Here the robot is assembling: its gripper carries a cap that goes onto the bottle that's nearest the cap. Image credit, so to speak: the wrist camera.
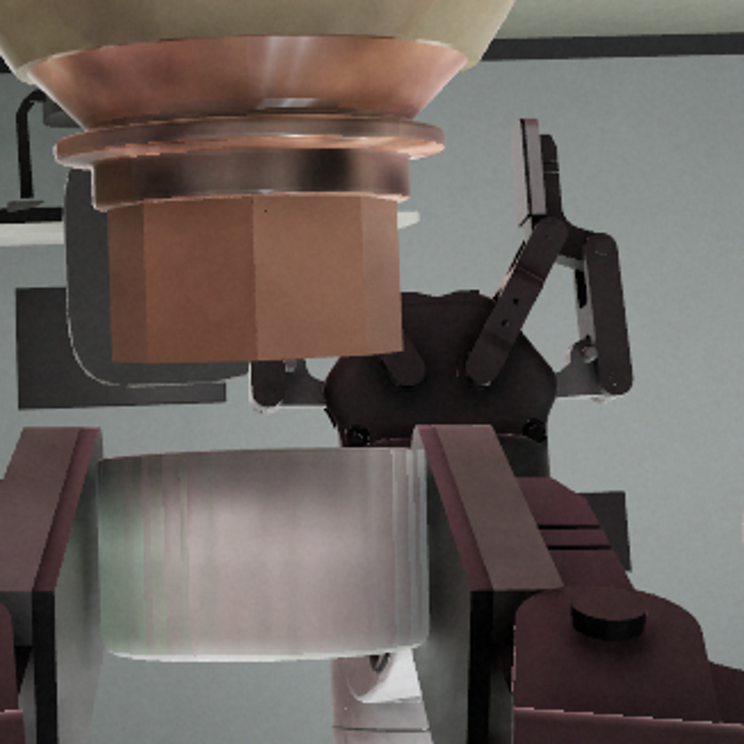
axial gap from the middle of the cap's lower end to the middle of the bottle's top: 8.9 mm
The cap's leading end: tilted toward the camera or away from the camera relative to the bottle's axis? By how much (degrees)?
away, 7.3°
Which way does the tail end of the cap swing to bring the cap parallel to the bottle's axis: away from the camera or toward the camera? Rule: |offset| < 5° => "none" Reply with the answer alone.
away
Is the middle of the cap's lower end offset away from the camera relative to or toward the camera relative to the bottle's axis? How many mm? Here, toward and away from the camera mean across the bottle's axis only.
Unclear from this view: probably between 11.0 mm toward and 15.0 mm away. I'd look again from closer, or from another side.
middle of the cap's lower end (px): [261, 455]
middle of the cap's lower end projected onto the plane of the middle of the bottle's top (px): [258, 353]
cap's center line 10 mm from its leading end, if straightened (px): [265, 572]
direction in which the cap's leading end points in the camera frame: [-0.03, -0.98, 0.19]
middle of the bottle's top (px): [258, 356]
